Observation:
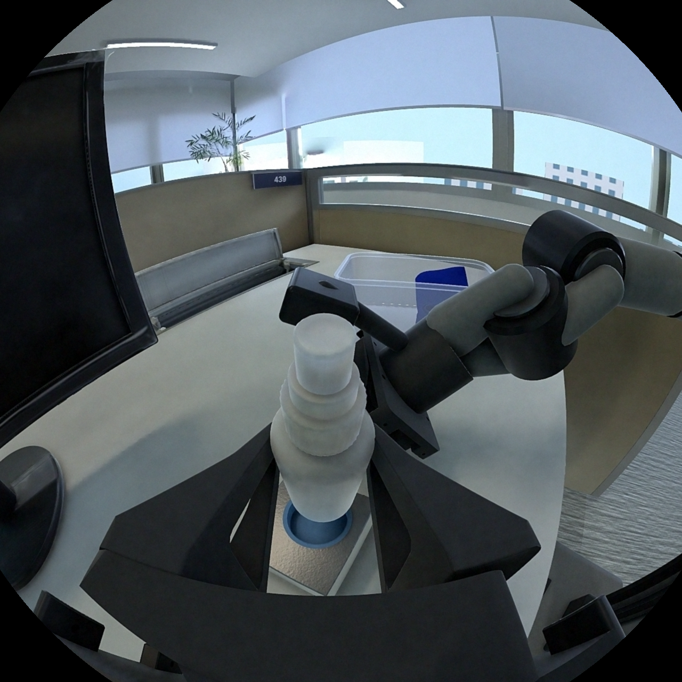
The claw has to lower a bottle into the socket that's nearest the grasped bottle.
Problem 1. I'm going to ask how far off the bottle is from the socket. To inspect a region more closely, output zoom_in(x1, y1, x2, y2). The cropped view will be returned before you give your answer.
zoom_in(170, 240, 510, 580)
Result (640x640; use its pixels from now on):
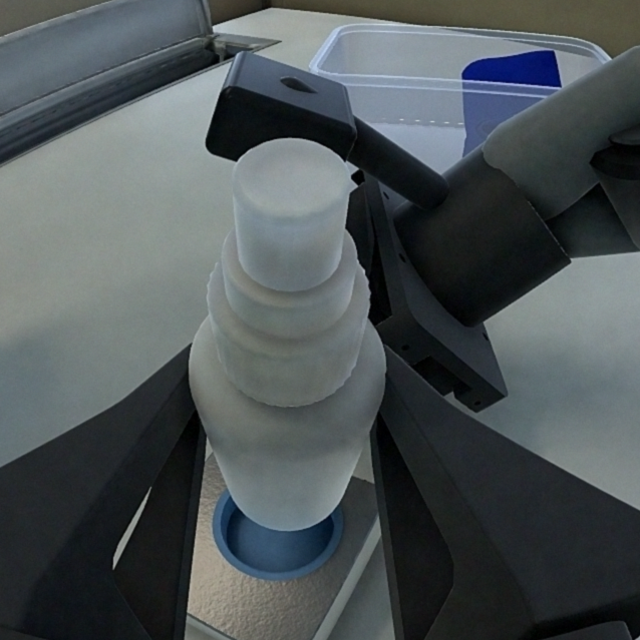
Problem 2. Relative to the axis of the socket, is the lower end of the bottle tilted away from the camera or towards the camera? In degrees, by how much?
away, 14°
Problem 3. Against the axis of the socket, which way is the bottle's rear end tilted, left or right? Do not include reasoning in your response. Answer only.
right
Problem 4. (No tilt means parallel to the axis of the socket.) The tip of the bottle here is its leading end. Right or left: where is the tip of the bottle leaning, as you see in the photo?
left
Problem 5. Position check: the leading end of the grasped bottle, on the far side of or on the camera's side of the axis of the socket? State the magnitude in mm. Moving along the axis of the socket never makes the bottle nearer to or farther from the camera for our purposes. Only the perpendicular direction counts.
far side, 2.9 mm
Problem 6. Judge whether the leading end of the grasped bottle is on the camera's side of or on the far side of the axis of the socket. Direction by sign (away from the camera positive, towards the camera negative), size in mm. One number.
2.9
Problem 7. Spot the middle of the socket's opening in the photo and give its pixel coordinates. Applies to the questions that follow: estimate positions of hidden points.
(276, 521)
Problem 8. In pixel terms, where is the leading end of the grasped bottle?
(286, 475)
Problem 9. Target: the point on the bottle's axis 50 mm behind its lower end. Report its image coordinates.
(287, 417)
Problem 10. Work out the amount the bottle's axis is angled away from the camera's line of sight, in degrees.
15°
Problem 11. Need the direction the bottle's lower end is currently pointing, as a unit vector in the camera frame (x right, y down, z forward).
[-0.06, 0.72, 0.69]
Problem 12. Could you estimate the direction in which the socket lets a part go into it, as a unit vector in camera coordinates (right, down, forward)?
[0.04, 0.85, 0.52]
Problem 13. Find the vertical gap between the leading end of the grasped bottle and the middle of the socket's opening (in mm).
26.5 mm
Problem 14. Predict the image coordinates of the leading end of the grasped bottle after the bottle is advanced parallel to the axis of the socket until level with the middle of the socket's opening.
(293, 510)
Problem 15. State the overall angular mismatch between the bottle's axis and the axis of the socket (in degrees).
14°
